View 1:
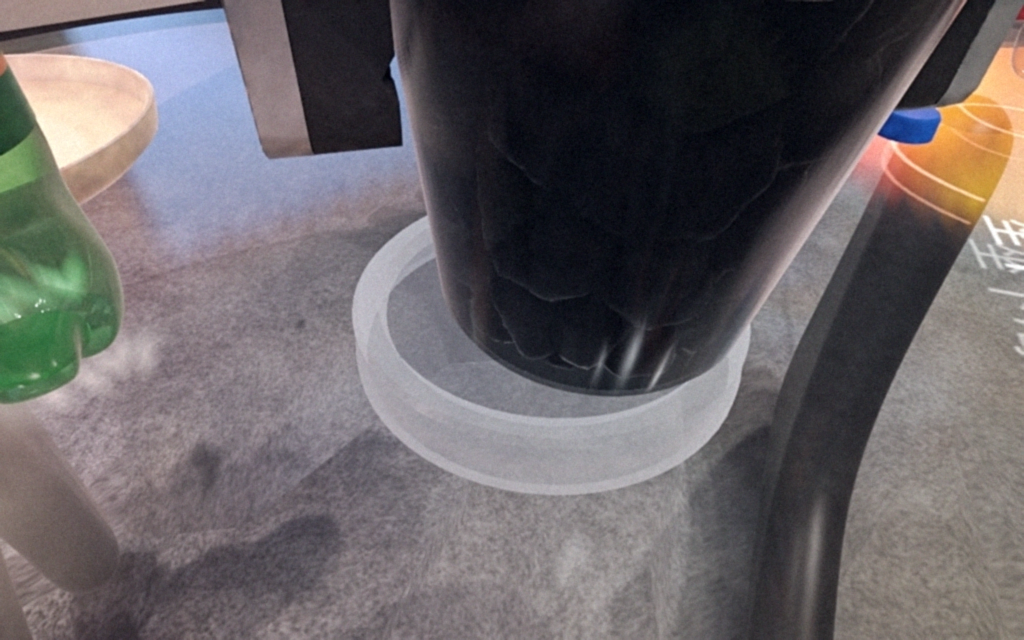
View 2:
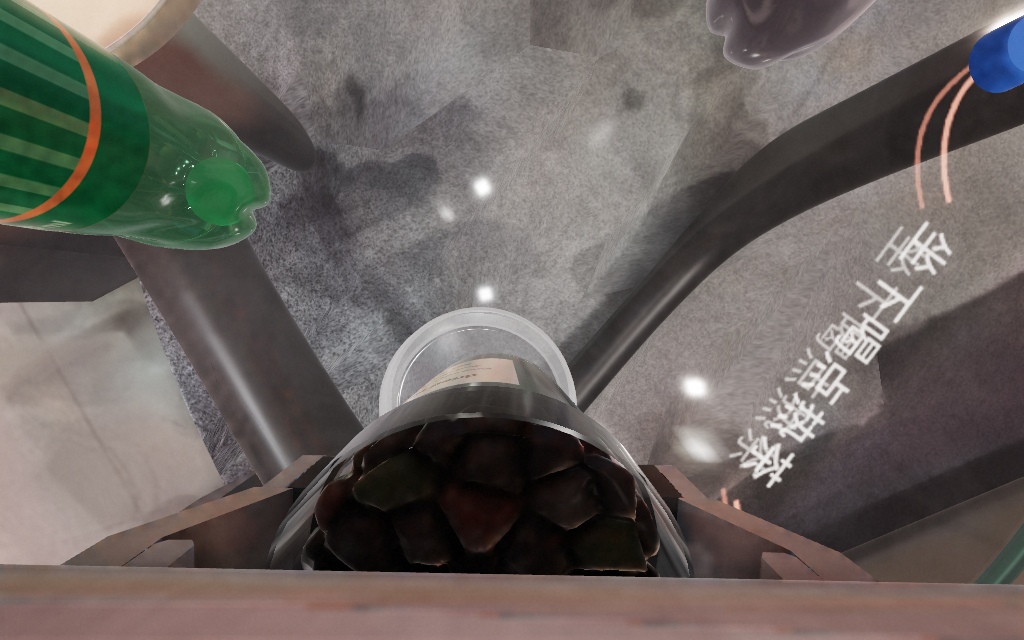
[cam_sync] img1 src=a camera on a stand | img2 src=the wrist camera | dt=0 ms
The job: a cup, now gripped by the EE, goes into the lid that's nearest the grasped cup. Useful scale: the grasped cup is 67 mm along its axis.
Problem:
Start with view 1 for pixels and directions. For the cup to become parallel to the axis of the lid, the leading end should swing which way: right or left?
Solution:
Right

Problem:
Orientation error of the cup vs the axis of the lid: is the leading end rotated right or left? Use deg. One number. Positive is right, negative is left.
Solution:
-3

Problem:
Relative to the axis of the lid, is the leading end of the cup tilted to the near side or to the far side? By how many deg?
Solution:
4 degrees to the far side

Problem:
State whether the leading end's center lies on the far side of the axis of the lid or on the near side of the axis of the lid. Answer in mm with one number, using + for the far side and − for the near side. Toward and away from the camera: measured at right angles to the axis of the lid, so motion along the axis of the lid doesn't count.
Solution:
-1.6

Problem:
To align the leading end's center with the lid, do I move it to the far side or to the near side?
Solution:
Far side
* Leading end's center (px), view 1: (590, 281)
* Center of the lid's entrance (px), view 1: (549, 285)
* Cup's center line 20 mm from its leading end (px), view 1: (610, 180)
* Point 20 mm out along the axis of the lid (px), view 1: (556, 183)
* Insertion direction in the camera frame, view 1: [-0.01, 0.75, 0.66]
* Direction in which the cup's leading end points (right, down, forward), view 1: [-0.05, 0.70, 0.71]
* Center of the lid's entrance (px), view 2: (477, 409)
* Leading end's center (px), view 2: (494, 425)
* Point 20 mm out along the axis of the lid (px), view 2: (471, 432)
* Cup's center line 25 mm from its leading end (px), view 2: (491, 465)
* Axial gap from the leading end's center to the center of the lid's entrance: 2.9 mm
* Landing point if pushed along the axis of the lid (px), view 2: (494, 422)
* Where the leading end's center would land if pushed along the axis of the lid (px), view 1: (589, 294)

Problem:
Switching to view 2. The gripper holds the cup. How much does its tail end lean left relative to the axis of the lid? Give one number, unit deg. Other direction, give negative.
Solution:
-2
